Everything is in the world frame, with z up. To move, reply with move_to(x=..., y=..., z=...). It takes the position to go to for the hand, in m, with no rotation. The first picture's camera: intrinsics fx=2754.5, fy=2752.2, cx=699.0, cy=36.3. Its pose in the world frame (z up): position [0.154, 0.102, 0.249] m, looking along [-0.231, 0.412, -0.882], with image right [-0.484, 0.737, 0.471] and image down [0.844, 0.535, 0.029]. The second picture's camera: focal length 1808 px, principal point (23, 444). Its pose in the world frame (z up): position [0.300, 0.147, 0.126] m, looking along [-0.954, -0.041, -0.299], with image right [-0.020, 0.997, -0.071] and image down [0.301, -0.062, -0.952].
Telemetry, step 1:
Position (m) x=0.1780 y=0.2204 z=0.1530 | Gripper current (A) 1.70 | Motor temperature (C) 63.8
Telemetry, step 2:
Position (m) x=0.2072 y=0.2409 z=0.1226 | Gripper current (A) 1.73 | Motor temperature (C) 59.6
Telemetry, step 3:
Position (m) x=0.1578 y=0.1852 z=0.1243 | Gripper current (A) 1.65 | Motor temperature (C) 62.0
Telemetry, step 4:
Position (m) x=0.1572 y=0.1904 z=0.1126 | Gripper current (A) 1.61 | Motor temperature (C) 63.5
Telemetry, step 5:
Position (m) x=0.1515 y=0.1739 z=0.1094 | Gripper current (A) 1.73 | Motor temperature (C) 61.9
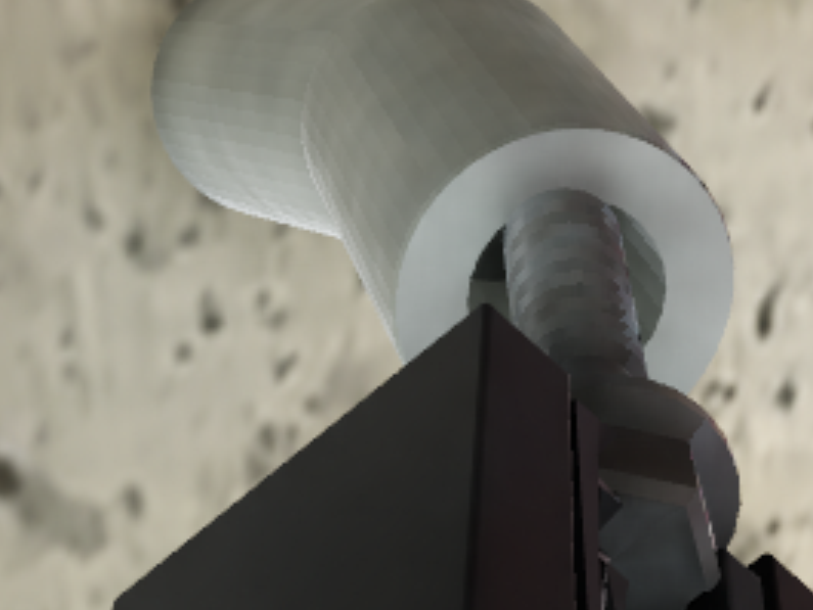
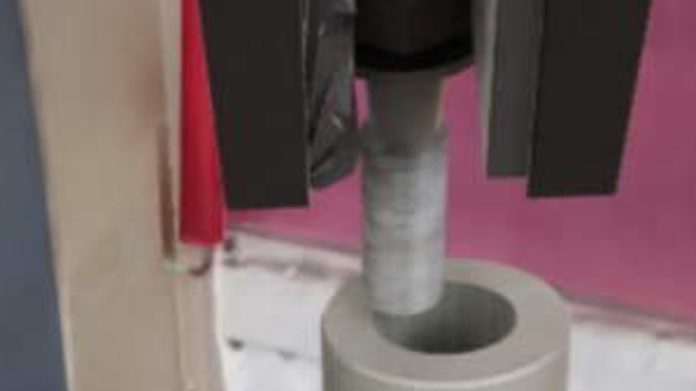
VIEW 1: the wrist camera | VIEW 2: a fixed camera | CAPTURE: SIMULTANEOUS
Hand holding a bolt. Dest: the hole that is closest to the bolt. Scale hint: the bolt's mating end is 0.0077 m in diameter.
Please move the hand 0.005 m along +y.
move_to(x=0.1515, y=0.1789, z=0.1094)

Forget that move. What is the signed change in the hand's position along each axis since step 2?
x=-0.0557 y=-0.0670 z=-0.0132

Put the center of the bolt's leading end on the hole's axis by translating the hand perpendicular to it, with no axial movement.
move_to(x=0.1545, y=0.1773, z=0.1087)
